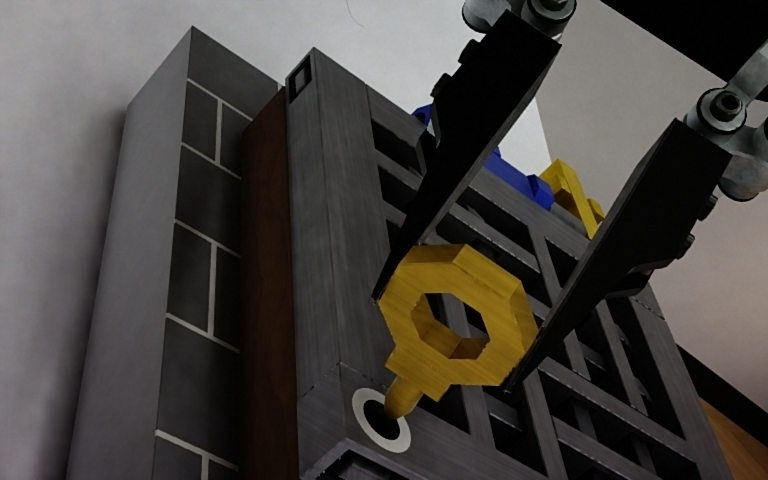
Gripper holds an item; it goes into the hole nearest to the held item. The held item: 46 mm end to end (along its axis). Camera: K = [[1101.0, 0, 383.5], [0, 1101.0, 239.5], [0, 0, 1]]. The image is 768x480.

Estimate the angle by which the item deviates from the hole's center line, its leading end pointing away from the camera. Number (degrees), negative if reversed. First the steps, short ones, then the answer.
If it were straight, the item would be seen about 59° from end-on
It's seen about 37° from end-on
Its tail end leans 59 - 37 = 22° towards the camera, so its leading end points away from the camera
Answer: 22
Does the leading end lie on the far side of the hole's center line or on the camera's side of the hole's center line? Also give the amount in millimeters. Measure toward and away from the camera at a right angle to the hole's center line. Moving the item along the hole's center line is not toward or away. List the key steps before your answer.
Leading end at (392, 411), hole at (381, 419)
Gap along the axis ≈ 3.0 mm
Pushed straight in, it lands at (382, 420)
Its miss has a component of 0.3 px away from the camera
Scale that way ≈ 2.67 px/mm
Offset = 0.3 / 2.67 = 0.1 mm
Answer: Far side, 0.1 mm
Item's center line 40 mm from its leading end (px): (473, 290)
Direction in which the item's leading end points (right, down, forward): [-0.34, 0.62, 0.71]
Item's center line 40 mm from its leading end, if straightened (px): (538, 284)
